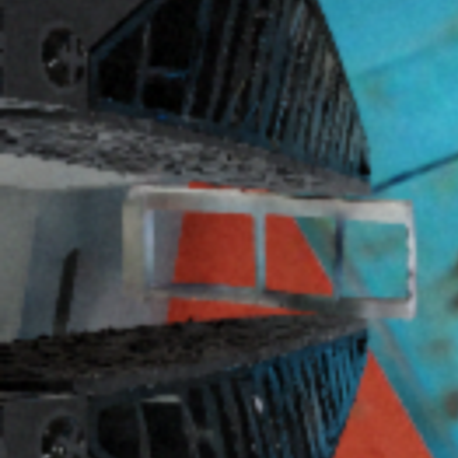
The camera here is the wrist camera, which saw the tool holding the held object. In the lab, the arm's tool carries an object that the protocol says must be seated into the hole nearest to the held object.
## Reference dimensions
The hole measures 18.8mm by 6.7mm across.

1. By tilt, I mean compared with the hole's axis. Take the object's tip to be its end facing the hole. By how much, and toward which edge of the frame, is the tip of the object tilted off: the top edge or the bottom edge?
5° toward the bottom edge

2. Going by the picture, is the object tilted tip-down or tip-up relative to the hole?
tip-down

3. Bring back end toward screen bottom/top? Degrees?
Toward screen bottom, 5°

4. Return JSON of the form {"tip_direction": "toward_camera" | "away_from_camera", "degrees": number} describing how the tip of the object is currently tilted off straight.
{"tip_direction": "away_from_camera", "degrees": 18}

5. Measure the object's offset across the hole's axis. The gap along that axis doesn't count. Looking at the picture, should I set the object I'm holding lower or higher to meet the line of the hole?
lower

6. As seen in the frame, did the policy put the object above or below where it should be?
Above

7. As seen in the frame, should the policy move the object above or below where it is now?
Below
